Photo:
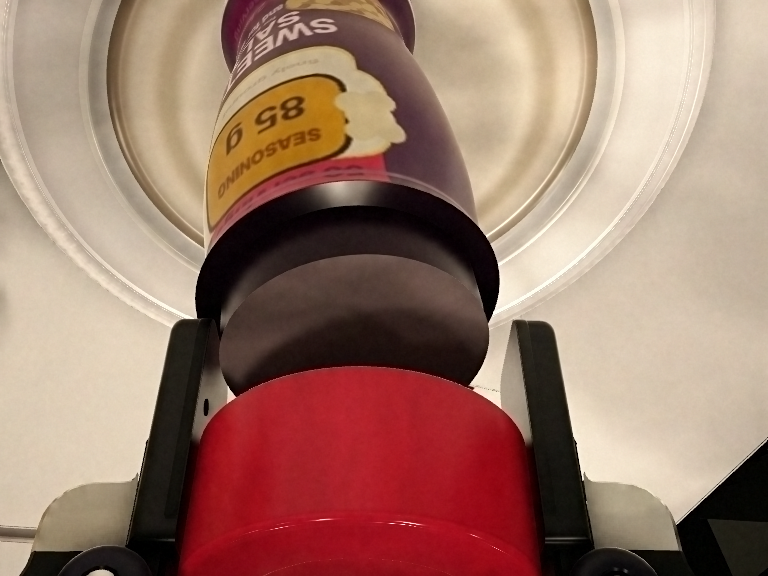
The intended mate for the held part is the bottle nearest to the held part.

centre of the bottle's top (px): x=356, y=355
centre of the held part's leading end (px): x=363, y=463
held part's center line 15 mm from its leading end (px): x=361, y=557
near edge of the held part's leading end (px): x=350, y=364
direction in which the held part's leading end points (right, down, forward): [0.00, -0.73, 0.68]
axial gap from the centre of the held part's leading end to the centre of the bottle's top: 12.9 mm
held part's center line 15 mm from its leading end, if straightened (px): x=373, y=554
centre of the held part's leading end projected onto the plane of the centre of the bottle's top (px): x=355, y=397
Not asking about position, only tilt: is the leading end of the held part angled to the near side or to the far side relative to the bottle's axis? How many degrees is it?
near side, 3°
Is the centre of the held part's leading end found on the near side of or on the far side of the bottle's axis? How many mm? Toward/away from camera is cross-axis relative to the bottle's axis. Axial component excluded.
far side, 10.3 mm
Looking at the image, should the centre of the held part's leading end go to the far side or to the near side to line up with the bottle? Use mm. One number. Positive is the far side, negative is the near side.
-10.3
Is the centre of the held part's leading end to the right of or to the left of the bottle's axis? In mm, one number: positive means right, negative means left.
-0.8
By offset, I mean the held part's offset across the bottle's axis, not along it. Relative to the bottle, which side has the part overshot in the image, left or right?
Left
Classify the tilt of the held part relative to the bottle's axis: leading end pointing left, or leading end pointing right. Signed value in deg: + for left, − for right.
-7
